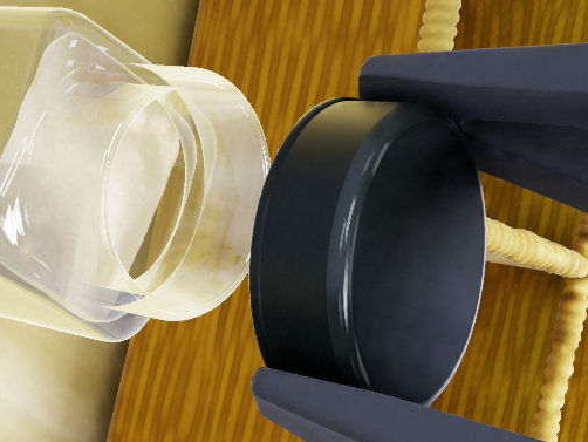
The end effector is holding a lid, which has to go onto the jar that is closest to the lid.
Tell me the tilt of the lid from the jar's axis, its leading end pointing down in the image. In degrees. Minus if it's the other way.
3

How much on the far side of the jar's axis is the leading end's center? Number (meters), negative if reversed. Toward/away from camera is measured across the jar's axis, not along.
0.0026

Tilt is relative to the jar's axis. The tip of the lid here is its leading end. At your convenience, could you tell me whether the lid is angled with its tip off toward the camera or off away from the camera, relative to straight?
Toward

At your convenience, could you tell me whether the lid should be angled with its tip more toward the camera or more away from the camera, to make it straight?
Away

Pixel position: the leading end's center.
x=335, y=257

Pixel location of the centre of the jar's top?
x=192, y=197

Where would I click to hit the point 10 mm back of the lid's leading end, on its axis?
x=399, y=263

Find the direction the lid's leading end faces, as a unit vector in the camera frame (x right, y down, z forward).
[-0.84, -0.13, 0.52]

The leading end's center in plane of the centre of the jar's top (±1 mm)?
no

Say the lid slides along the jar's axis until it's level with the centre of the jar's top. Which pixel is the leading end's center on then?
x=198, y=233

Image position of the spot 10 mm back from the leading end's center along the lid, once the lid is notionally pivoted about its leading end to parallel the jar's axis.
x=393, y=267

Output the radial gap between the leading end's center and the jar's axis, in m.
0.0057 m
